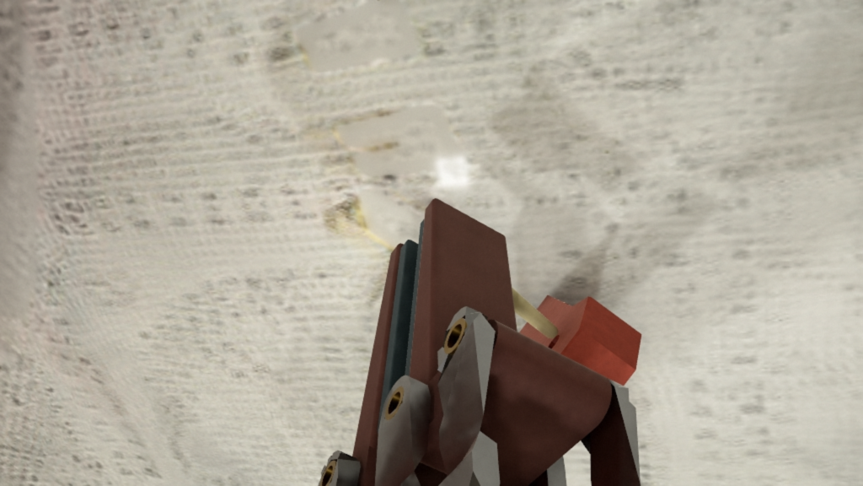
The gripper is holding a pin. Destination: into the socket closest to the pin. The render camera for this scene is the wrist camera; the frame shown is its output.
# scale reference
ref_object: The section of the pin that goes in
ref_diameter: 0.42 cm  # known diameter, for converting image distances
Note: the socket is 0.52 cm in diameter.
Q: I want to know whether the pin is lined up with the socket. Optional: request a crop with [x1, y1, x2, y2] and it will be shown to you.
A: [480, 270, 590, 380]
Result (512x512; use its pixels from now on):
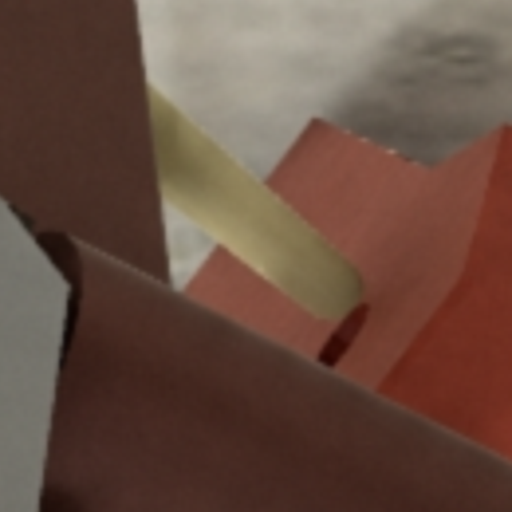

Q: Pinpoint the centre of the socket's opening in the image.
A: [339, 341]

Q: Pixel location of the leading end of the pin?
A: [349, 302]

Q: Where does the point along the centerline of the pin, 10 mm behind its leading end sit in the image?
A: [209, 187]

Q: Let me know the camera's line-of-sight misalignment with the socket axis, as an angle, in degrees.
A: 77

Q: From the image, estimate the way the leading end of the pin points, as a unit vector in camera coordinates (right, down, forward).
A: [0.76, 0.63, 0.13]

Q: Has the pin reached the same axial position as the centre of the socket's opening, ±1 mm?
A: Yes

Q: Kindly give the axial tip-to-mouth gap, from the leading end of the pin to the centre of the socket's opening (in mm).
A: 0.8

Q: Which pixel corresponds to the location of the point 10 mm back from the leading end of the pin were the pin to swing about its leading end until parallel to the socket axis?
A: [199, 193]

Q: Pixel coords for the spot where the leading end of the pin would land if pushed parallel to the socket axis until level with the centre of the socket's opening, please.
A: [361, 311]

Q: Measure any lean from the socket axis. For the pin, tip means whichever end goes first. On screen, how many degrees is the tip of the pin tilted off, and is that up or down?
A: 3°, down

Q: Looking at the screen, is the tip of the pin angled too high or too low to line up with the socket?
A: Too low

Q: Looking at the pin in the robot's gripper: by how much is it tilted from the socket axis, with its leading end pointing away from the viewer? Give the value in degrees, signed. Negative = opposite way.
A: 6

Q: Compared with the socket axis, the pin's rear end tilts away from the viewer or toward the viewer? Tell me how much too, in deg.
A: 6 degrees toward

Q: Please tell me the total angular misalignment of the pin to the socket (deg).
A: 7
